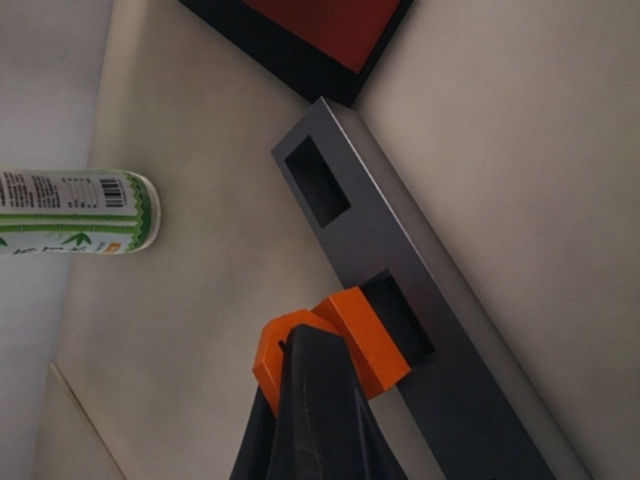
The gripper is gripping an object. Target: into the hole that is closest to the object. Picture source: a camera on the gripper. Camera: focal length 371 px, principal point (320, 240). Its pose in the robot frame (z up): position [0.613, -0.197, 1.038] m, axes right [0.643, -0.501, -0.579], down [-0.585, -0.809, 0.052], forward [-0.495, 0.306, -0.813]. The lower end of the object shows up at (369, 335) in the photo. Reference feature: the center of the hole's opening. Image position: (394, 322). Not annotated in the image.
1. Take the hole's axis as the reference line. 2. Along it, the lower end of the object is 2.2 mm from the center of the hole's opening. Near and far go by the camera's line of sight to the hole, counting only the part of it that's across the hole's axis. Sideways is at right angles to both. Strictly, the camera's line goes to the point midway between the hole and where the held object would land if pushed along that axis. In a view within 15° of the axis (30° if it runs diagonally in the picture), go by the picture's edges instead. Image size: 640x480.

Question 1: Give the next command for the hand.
Swing the object's tail end 4° to the near side, pivoting on its leading end. Twist it 4° clockwise, as seen from its tail end. Shift the object 13.0 mm to the near side. Then push it straight in.
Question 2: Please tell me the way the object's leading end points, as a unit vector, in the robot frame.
[0.06, 0.00, -1.00]
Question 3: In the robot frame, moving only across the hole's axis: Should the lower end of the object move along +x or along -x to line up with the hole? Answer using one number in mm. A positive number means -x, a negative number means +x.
-12.9
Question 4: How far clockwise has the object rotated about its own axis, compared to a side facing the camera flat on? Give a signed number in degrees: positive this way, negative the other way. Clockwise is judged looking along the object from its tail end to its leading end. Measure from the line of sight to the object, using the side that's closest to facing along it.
-4
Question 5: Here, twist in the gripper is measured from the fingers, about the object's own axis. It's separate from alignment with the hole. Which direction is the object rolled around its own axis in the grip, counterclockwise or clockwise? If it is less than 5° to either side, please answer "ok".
ok
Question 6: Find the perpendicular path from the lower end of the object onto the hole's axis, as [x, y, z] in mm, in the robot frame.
[12.9, -0.9, 0.0]
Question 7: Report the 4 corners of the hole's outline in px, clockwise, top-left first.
(354, 289), (387, 268), (441, 360), (402, 376)
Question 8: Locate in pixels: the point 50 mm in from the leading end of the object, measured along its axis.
(289, 379)
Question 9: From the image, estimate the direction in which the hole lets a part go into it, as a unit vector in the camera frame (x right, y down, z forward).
[0.58, -0.05, 0.81]
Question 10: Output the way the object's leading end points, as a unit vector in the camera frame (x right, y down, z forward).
[0.62, -0.08, 0.78]
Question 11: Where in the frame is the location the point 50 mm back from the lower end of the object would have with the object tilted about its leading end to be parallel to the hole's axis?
(295, 376)
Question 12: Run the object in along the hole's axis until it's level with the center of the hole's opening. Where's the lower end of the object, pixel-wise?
(371, 334)
